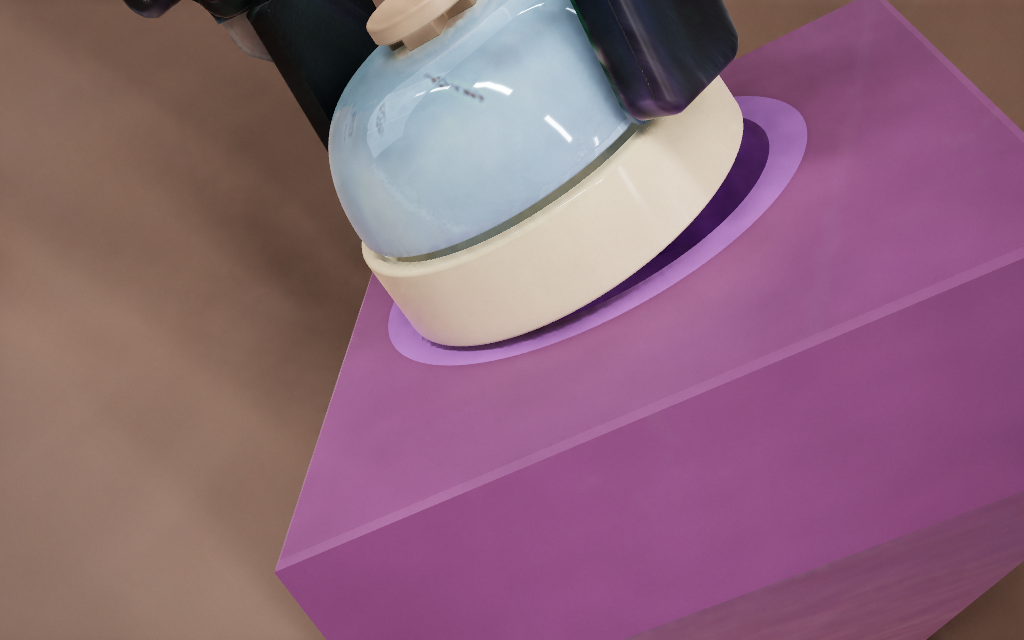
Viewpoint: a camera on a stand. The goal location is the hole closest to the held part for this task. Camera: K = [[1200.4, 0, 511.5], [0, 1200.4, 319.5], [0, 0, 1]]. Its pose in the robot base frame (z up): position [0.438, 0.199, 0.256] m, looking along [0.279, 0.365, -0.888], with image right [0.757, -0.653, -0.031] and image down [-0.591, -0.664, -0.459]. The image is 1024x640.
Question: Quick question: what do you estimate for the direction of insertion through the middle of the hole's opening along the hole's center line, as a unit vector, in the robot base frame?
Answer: [0.00, -0.69, -0.73]
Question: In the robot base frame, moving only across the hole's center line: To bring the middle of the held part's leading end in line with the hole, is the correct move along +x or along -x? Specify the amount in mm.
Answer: +x, 3 mm
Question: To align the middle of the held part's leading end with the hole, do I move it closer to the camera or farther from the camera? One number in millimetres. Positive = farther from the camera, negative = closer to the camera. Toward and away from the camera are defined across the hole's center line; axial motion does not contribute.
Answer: 4
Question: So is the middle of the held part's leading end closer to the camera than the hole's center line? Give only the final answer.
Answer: Yes
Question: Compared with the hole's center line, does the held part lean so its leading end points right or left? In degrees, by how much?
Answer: Right, 6°
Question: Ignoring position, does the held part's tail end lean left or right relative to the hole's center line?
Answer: Left
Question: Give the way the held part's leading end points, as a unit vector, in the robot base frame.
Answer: [0.12, -0.66, -0.74]
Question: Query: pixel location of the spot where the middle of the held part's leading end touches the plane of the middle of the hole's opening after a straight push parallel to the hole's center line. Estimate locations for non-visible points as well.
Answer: [580, 232]
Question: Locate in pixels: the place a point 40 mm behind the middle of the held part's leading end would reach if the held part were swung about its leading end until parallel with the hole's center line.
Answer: [454, 1]
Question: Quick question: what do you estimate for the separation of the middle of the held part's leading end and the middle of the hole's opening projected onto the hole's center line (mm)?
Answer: 5 mm
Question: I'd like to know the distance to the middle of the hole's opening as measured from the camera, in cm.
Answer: 21.3 cm
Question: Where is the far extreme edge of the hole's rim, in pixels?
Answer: [557, 167]
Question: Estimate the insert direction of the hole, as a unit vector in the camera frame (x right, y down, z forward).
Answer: [0.47, 0.79, 0.39]
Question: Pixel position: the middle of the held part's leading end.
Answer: [568, 209]
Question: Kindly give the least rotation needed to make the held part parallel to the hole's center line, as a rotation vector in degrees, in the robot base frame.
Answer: [-1, 5, -5]
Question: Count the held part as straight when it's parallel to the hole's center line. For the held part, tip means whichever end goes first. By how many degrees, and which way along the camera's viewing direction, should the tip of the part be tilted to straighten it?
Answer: 4° toward the camera
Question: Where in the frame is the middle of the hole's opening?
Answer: [586, 219]
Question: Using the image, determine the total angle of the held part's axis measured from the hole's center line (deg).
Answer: 7°
